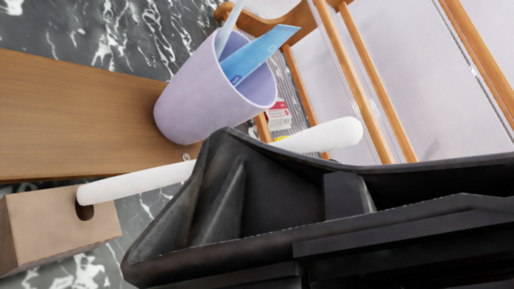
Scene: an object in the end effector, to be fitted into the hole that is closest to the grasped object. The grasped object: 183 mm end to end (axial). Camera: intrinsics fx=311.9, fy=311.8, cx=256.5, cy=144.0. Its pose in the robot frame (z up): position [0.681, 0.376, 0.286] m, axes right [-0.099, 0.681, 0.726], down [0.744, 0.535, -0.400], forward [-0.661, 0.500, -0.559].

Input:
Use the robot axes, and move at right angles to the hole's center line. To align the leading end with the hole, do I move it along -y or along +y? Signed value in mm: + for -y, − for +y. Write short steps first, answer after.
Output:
Move right ≈ 6.1 mm, along [-0.14, 0.99, 0.00]
Move down in the image ≈ 5.1 mm, along [0.99, 0.14, 0.00]
y: 6.1 × 0.99 + 5.1 × 0.14 = 6.8 mm
Answer: -6.8

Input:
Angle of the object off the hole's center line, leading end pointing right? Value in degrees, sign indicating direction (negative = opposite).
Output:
-14

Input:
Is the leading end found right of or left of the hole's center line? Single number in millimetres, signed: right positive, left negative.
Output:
-6.1

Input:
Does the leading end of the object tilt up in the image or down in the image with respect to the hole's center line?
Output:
up

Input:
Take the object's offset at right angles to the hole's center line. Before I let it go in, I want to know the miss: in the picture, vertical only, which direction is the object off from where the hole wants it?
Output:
Up

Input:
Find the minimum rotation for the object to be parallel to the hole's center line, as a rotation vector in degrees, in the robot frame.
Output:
[14, -3, 0]

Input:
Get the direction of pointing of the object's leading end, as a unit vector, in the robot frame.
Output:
[-0.04, -0.24, -0.97]

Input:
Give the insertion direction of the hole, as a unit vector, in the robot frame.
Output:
[0.00, 0.00, -1.00]

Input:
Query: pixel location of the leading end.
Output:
(78, 196)

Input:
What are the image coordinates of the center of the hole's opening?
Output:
(84, 207)

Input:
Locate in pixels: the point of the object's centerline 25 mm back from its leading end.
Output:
(103, 190)

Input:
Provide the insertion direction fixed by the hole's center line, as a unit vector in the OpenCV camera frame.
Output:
[-0.73, 0.40, 0.56]

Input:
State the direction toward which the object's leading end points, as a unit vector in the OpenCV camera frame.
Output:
[-0.87, 0.22, 0.45]

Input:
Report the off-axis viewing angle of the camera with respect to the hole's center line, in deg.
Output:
26

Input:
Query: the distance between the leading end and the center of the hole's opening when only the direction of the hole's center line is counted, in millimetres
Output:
1.6

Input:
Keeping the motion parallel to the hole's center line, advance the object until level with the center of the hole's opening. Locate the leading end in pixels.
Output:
(77, 197)

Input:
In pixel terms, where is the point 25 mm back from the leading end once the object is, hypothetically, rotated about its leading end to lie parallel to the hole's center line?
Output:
(95, 184)

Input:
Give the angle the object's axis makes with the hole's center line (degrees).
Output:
14
